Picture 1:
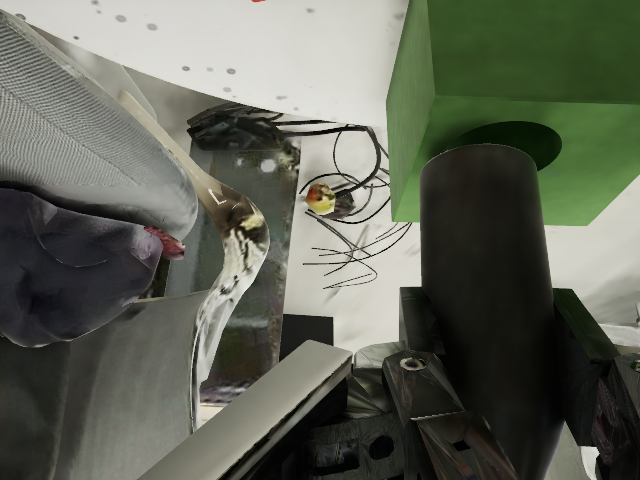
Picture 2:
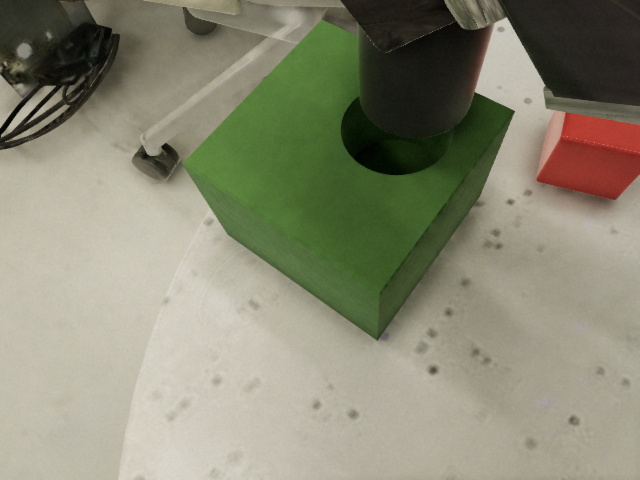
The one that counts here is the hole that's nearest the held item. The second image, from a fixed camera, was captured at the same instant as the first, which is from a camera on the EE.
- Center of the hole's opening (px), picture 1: (500, 154)
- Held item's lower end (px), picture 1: (476, 172)
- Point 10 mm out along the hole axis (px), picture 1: (504, 185)
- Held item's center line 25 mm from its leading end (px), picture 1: (482, 256)
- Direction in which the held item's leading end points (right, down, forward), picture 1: [0.03, -0.91, 0.40]
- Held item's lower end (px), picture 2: (414, 95)
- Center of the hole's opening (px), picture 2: (396, 127)
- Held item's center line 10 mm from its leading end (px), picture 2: (417, 69)
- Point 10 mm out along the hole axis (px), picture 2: (398, 104)
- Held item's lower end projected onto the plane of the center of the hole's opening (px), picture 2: (412, 110)
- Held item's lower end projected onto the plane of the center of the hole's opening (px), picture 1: (474, 152)

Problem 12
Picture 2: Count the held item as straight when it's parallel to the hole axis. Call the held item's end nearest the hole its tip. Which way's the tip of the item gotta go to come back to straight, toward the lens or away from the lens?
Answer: Away

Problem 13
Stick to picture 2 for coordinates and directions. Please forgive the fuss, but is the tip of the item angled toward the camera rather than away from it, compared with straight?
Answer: Yes

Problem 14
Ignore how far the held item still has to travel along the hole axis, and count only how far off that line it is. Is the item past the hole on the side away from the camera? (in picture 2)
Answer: Yes

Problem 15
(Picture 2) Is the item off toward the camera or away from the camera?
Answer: away from the camera

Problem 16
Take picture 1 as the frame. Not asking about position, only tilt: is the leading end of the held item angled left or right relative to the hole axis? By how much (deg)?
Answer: 2° right

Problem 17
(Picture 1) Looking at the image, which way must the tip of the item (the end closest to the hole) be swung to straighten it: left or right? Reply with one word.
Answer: left
